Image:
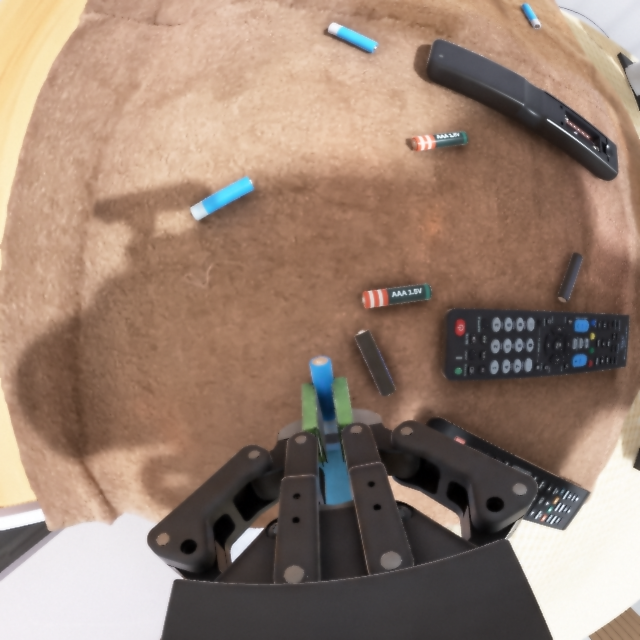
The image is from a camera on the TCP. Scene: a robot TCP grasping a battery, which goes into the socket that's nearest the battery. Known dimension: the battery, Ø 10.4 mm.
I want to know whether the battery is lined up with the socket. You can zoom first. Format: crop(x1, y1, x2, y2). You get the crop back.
crop(290, 360, 410, 480)
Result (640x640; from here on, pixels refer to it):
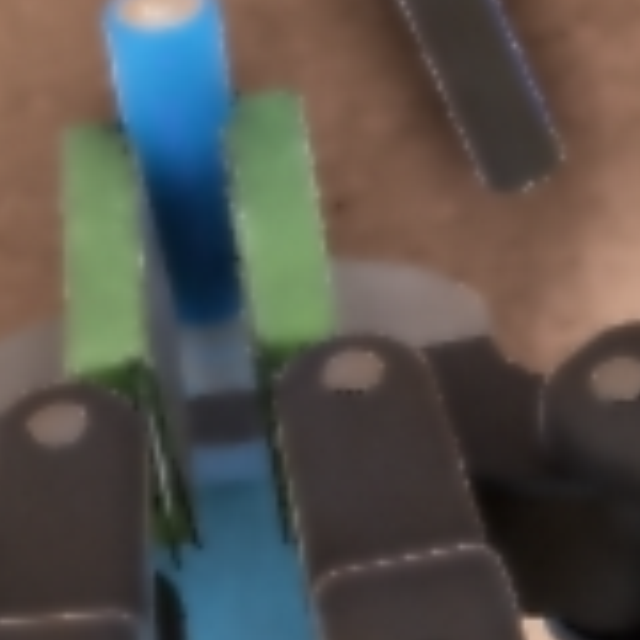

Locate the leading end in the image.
[216, 356]

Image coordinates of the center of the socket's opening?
[226, 417]

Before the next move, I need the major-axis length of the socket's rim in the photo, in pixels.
137 px

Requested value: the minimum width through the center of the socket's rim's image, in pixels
54 px

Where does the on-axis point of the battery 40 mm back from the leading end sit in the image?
[164, 36]

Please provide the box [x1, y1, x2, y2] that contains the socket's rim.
[158, 390, 294, 446]

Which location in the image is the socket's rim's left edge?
[158, 424]

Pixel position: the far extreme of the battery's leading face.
[212, 324]

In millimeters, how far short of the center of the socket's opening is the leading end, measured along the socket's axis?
6.0 mm

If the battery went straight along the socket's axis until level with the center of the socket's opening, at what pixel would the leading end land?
[222, 408]

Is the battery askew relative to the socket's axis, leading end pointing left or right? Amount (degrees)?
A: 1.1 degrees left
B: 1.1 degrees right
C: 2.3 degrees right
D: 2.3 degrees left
C

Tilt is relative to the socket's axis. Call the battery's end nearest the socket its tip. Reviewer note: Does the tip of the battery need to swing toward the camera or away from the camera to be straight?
The tip needs to swing 20.6° toward the camera.
